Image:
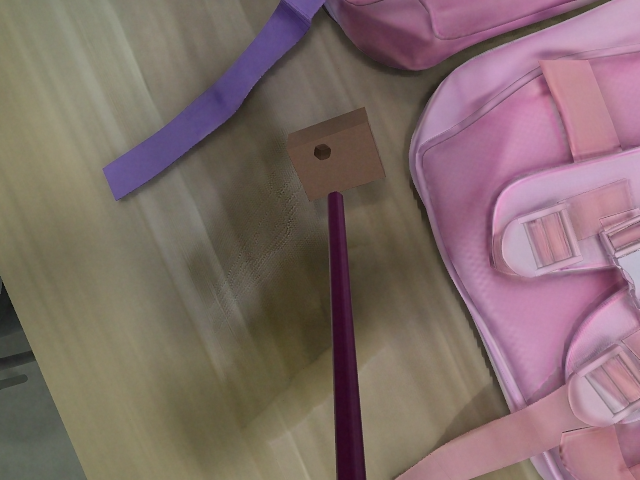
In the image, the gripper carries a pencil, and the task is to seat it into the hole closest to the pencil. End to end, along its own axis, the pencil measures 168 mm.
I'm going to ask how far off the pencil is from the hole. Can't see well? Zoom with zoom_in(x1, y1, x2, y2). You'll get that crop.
zoom_in(260, 140, 390, 270)
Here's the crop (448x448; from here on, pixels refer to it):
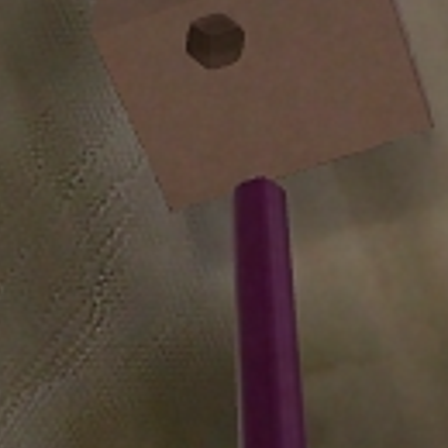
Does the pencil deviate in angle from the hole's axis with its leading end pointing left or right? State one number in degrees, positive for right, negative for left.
0
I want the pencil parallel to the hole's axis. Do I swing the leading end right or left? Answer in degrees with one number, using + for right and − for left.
0
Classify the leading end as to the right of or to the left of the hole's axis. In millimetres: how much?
right, 6 mm
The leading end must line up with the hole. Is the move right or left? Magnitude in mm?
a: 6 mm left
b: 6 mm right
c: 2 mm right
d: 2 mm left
a
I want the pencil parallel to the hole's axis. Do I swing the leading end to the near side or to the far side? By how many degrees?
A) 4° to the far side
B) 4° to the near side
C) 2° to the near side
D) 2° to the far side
A
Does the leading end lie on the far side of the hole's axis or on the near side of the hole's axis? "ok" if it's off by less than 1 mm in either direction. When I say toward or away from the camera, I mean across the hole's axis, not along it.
far side
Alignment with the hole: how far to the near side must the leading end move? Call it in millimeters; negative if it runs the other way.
3
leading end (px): (258, 198)
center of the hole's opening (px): (215, 41)
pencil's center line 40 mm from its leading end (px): (269, 385)
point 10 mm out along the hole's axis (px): (215, 68)
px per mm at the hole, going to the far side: 5.6
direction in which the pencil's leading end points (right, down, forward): [-0.01, -0.65, 0.76]
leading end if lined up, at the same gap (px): (216, 179)
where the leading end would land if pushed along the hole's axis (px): (251, 59)
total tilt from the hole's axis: 4°
